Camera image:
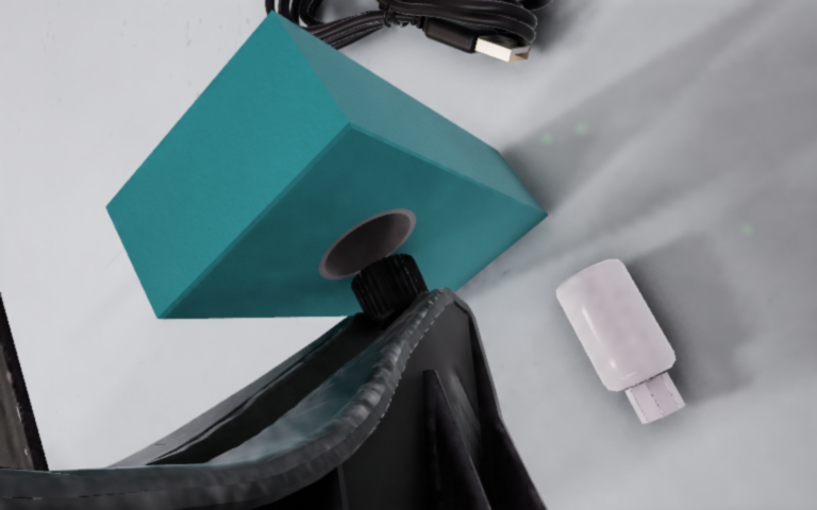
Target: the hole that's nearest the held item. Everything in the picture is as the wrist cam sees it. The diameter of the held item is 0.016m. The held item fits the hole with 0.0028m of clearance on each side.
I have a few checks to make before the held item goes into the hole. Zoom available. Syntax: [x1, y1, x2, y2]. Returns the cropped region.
[280, 160, 460, 340]
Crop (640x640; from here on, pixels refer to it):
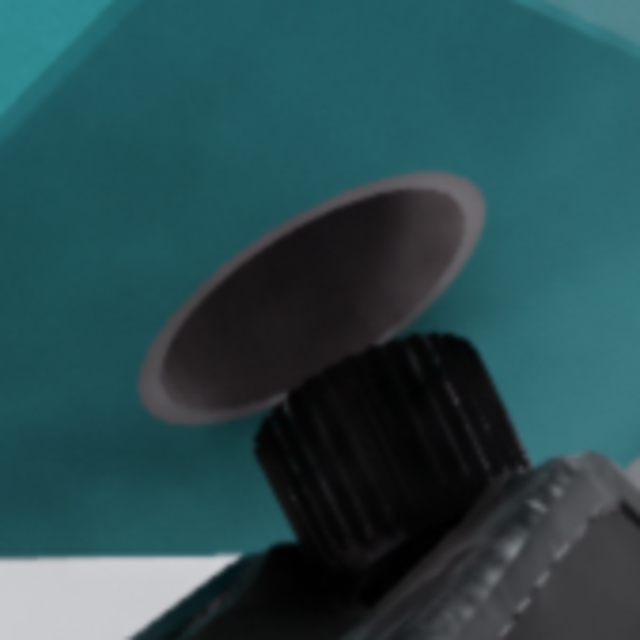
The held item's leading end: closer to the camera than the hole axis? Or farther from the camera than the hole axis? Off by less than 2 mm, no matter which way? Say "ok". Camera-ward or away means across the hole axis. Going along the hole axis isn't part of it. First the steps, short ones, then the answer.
Leading end at (363, 396), hole at (315, 303)
Gap along the axis ≈ 3.3 mm
Pushed straight in, it lands at (338, 356)
Its miss has a component of 56.4 px farther from the camera
Scale that way ≈ 6.04 px/mm
Offset = 56.4 / 6.04 = 9.3 mm
Answer: Farther
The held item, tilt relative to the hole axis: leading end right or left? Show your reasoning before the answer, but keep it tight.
Leading end at (363, 396)
10 mm back along its center line: (427, 528)
If it were straight, that would be at (442, 520)
The difference has a component of 16.9 px left
At about 15.78 px/mm, that's 16.9 / 15.78 = 1.1 mm
Its rear end leans asin(1.1 / 10) = 6° that way, so its leading end points right
Answer: Right
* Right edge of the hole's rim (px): (464, 209)
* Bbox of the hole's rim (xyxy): [160, 188, 465, 410]
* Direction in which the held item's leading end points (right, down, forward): [-0.42, -0.83, 0.37]
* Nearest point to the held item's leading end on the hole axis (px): (342, 345)
